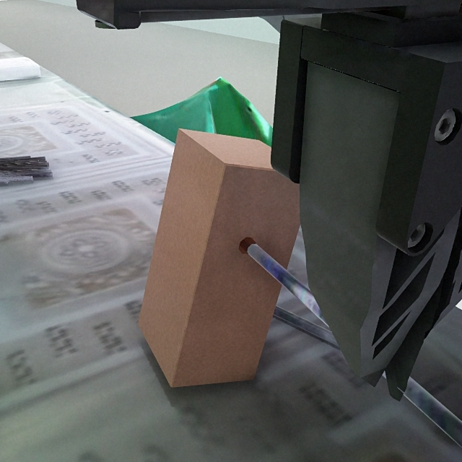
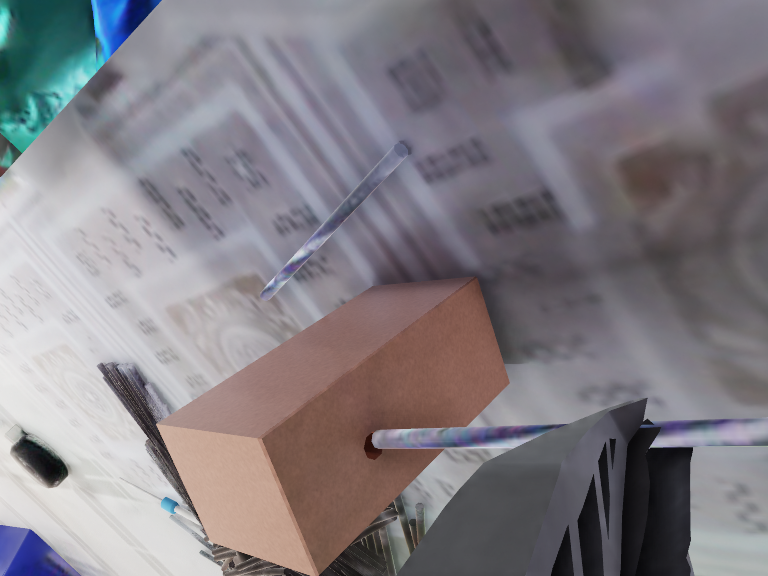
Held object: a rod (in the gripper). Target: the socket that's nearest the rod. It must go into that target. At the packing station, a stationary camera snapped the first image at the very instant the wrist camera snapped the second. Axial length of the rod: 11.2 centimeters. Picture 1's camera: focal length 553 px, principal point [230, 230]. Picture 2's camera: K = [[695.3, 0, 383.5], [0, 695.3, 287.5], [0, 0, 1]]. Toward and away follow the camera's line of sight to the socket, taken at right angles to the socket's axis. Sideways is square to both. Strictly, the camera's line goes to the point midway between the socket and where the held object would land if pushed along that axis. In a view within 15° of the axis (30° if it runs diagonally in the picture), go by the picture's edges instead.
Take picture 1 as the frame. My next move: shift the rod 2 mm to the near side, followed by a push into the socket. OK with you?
No. Tilt the rod's rear end 5 deg to the near side, pivoting on its leading end. Then make that move, and guide it straight in.
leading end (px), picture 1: [252, 249]
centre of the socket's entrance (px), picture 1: [247, 245]
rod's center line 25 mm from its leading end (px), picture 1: [291, 284]
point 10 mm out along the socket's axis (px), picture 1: [259, 257]
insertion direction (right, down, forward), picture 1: [-0.42, -0.41, 0.81]
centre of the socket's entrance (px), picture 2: [373, 445]
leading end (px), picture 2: [378, 439]
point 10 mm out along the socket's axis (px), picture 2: [402, 449]
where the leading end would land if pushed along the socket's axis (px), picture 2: [373, 438]
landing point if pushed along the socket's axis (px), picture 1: [250, 247]
